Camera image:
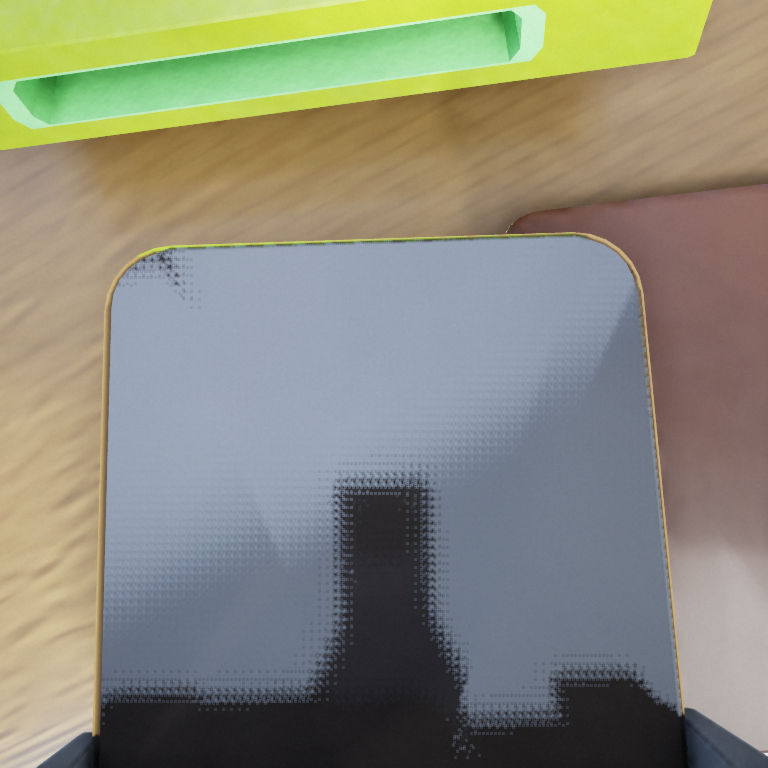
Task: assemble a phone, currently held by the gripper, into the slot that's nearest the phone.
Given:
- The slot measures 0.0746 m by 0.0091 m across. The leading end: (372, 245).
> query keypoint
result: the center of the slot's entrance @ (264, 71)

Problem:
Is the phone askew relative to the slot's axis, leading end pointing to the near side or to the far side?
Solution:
near side
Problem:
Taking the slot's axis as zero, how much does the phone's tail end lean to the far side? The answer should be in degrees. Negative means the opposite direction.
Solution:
13
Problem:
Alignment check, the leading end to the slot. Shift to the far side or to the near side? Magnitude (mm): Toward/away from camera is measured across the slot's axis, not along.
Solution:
near side, 6.4 mm
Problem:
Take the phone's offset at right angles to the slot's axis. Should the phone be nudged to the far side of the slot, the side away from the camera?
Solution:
No
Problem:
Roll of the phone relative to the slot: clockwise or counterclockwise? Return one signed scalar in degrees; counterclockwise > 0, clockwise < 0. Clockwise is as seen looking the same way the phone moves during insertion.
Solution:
-7
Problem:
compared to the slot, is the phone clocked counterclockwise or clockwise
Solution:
clockwise
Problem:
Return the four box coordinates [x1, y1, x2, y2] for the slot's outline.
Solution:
[14, 15, 522, 120]
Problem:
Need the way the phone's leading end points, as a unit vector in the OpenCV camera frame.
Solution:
[-0.04, -0.98, 0.17]
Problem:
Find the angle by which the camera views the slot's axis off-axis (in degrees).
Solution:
45 degrees
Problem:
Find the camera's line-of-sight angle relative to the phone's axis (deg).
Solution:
70 degrees
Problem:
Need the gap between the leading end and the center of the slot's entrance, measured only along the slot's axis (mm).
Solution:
26.1 mm
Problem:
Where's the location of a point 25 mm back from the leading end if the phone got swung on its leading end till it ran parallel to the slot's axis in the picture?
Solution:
(382, 409)
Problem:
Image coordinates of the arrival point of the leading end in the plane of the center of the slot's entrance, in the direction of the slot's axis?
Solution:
(364, 103)
